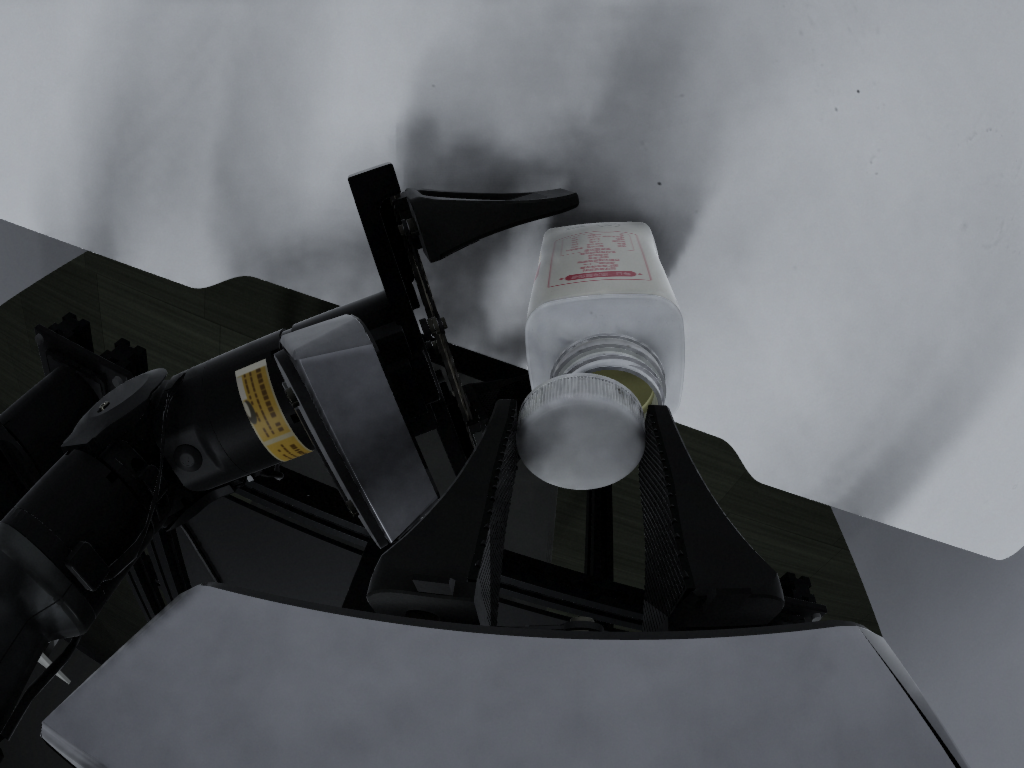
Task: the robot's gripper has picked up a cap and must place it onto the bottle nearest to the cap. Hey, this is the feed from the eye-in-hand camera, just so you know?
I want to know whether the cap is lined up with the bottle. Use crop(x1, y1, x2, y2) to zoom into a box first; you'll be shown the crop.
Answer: crop(450, 310, 720, 580)
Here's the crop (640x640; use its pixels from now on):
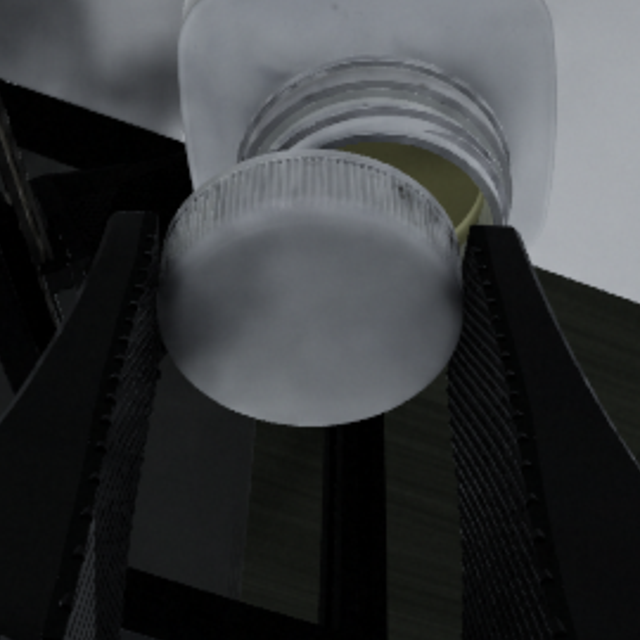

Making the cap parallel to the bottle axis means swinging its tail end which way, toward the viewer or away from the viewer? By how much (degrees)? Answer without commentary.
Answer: 3° toward

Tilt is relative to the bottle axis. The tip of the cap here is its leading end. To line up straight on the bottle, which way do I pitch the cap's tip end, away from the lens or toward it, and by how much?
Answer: Away from the lens, 3°
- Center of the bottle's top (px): (376, 244)
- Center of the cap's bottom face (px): (311, 269)
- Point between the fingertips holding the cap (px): (311, 267)
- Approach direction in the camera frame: [0.12, -0.55, 0.83]
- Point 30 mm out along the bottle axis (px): (382, 397)

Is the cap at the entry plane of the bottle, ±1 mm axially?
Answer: No
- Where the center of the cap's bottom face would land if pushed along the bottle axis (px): (311, 244)
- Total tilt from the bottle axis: 4°
